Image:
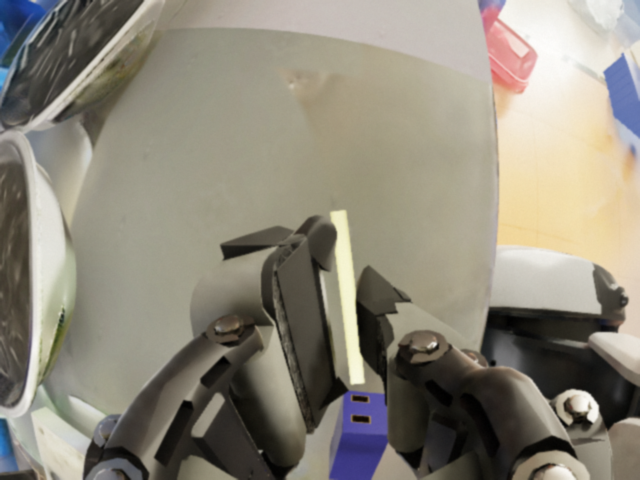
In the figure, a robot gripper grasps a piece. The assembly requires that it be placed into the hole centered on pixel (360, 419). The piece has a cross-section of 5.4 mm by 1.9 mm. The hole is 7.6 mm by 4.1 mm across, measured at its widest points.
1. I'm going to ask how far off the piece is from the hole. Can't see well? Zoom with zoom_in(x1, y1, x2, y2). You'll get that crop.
zoom_in(290, 310, 430, 450)
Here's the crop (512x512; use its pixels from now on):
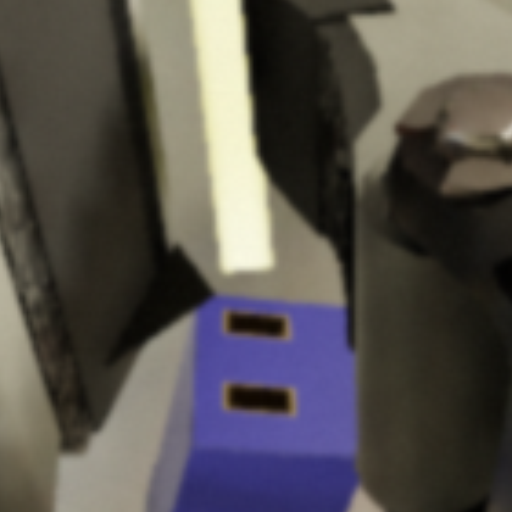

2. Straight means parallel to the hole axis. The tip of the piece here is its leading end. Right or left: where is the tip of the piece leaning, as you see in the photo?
right
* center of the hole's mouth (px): (259, 398)
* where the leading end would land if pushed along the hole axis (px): (213, 396)

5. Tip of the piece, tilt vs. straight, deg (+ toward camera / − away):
3°

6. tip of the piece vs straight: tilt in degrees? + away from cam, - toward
-3°
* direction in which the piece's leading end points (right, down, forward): [0.13, 0.99, 0.08]
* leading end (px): (247, 265)

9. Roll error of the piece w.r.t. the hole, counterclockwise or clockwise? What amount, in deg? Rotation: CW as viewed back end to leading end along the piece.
Unclear from this view: somewhere between 8° clockwise and 20° counterclockwise. I'd look again from closer, or from another side.
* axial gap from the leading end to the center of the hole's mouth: 21.5 mm
